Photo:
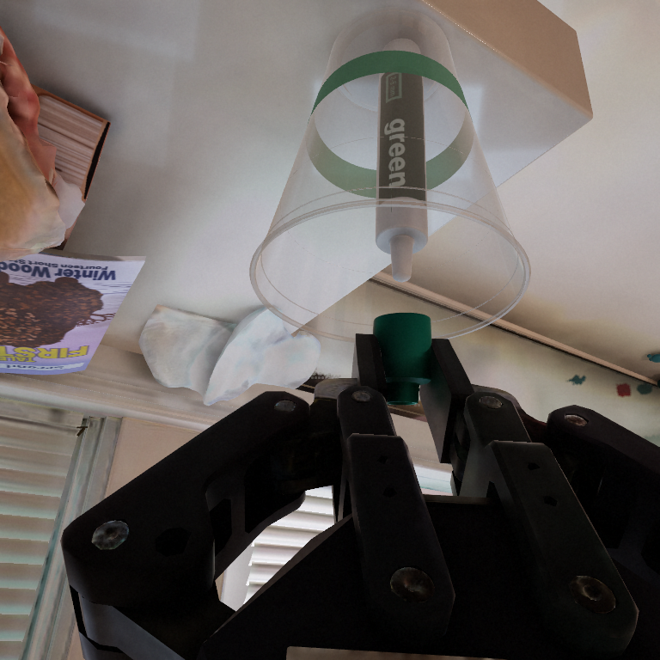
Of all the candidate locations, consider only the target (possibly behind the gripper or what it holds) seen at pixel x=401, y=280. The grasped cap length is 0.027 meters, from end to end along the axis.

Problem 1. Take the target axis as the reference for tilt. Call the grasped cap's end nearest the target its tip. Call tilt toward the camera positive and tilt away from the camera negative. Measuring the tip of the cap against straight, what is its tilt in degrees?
+11°
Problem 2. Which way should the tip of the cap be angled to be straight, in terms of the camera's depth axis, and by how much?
Away from the camera, 11°
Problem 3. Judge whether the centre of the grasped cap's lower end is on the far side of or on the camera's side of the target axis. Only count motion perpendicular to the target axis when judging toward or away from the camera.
far side
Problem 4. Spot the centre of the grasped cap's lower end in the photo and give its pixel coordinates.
(401, 318)
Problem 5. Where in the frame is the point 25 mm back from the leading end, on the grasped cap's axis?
(400, 396)
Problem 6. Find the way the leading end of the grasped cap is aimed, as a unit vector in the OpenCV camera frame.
[0.04, -0.97, 0.24]
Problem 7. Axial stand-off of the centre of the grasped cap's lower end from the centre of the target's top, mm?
13.0 mm
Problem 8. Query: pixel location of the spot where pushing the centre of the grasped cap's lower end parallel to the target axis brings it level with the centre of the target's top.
(401, 283)
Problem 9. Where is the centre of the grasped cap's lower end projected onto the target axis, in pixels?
(401, 316)
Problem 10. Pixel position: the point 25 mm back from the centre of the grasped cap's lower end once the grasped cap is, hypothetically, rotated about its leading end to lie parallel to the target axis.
(401, 392)
